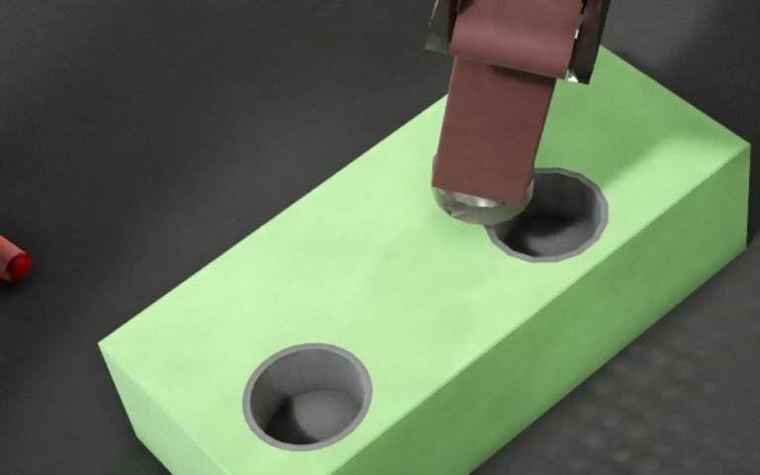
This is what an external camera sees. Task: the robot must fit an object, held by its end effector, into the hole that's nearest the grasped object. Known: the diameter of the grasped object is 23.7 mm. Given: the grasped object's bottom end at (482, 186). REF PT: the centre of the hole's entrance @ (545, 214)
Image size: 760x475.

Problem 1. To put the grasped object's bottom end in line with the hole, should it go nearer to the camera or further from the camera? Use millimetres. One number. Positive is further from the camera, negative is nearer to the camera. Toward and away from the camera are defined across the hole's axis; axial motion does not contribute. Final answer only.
-1.4
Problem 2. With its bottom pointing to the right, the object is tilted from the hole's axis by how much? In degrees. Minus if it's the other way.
-7
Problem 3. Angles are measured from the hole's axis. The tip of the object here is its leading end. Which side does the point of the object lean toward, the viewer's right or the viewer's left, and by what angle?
The viewer's left, 7°
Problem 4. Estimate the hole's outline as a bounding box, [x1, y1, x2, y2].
[490, 173, 600, 256]
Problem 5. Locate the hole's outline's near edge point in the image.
(551, 257)
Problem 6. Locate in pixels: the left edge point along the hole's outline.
(489, 220)
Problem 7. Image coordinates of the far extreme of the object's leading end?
(478, 148)
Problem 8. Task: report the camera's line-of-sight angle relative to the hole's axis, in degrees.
41
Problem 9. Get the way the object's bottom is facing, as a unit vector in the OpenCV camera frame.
[0.00, 0.65, 0.76]
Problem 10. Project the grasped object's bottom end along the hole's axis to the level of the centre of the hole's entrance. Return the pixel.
(485, 216)
